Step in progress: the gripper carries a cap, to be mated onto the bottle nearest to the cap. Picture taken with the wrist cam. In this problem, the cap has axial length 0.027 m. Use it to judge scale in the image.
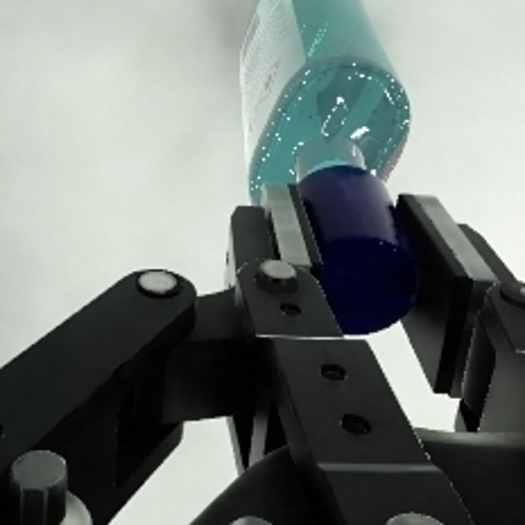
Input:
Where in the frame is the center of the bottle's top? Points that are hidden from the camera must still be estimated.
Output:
[328, 166]
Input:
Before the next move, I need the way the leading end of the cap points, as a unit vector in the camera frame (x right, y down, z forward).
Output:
[0.08, -0.49, 0.87]
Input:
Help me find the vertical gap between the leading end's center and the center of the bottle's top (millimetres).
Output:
15 mm
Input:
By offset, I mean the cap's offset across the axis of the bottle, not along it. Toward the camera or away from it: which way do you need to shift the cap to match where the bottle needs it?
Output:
Toward
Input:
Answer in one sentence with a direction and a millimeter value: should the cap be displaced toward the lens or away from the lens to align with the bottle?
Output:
It should be displaced 2 mm toward the lens.
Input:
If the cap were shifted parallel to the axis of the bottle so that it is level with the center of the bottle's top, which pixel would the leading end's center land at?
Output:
[329, 173]
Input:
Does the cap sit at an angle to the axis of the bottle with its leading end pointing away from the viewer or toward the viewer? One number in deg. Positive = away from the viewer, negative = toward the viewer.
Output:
0
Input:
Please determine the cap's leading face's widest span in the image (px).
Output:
107 px
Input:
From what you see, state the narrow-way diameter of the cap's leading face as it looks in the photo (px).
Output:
87 px
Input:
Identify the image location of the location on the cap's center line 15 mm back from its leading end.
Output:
[347, 251]
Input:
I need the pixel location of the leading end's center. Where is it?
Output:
[338, 209]
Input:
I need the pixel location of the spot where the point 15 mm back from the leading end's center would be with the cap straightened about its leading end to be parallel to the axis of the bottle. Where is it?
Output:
[348, 251]
